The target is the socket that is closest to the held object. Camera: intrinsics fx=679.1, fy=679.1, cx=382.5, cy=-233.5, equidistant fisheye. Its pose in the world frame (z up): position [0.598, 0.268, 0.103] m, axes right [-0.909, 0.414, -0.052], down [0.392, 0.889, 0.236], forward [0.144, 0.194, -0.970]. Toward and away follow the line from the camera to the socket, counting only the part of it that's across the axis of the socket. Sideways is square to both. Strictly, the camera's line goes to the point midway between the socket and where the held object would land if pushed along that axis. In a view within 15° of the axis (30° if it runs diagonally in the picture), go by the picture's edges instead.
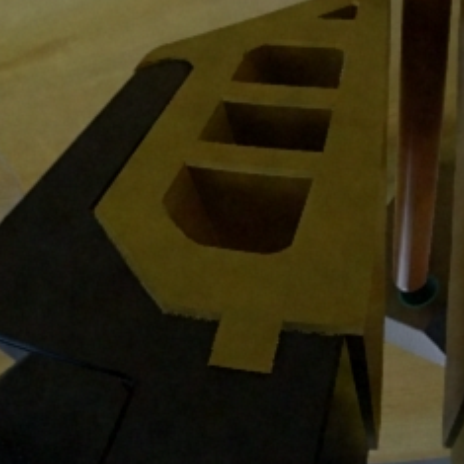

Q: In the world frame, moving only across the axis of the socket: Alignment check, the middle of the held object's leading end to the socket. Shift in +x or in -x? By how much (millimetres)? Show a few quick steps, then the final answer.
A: Move right ≈ 0.2 mm, along [-0.85, 0.00, -0.53]
Move away from the camera ≈ 0.0 mm, along [0.53, 0.00, -0.85]
x: 0.2 × -0.85 + 0.0 × 0.53 = -0.2 mm
So: -x, 0.2 mm

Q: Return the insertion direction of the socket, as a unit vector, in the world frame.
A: [0.00, 1.00, 0.00]

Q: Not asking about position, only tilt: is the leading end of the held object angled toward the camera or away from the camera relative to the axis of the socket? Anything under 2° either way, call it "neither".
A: Away

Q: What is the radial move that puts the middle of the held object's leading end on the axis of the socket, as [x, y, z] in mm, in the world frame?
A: [-0.2, 0.0, -0.1]

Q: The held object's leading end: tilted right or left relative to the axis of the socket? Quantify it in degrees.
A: Left, 17°

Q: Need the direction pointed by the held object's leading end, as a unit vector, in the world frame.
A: [0.42, 0.90, -0.12]
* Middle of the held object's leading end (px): [409, 281]
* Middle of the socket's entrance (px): [418, 290]
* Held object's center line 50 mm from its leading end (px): [418, 152]
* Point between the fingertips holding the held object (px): [425, 3]
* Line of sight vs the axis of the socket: 39°
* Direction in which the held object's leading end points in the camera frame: [0.00, 0.94, 0.35]
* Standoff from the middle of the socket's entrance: 4.7 mm
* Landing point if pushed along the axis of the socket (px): [417, 290]
